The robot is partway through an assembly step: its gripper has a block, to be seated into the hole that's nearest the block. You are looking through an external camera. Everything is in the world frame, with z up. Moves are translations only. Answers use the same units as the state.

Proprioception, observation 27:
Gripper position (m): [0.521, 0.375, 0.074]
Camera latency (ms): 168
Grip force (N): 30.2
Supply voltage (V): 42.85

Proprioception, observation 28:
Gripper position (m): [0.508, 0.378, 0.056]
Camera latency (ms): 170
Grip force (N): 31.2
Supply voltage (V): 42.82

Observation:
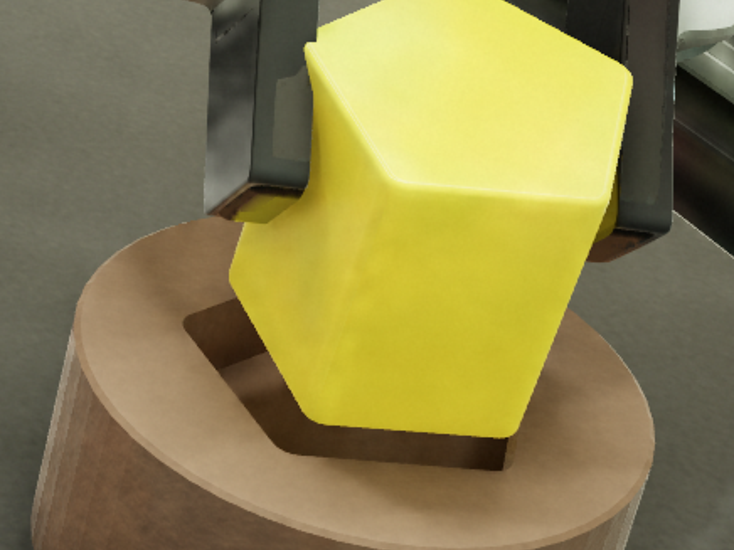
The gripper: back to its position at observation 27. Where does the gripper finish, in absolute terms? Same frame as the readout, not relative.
[0.521, 0.375, 0.074]

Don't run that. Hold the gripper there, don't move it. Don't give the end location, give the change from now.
[0.000, 0.000, 0.000]

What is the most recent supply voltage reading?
42.82 V

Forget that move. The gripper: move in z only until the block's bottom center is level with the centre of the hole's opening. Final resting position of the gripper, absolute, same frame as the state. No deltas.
[0.508, 0.378, 0.048]
